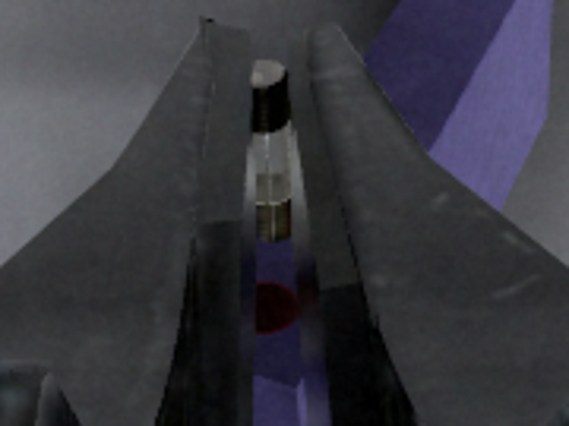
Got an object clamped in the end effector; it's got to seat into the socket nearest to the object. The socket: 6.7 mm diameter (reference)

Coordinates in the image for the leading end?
x=272, y=227
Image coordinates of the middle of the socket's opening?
x=263, y=307
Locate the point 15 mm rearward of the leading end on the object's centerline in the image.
x=263, y=110
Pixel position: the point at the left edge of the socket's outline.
x=231, y=310
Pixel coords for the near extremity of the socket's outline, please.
x=265, y=332
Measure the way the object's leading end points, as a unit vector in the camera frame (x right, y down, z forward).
[0.08, 0.85, 0.51]
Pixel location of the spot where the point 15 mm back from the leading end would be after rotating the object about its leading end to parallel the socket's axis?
x=263, y=111
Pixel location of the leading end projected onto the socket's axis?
x=258, y=250
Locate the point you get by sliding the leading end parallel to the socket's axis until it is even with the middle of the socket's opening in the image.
x=277, y=284
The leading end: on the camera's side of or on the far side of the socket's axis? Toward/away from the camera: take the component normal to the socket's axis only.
Far side
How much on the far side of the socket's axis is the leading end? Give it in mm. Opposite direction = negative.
+3.1
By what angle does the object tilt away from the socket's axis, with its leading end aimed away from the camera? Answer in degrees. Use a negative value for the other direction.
0
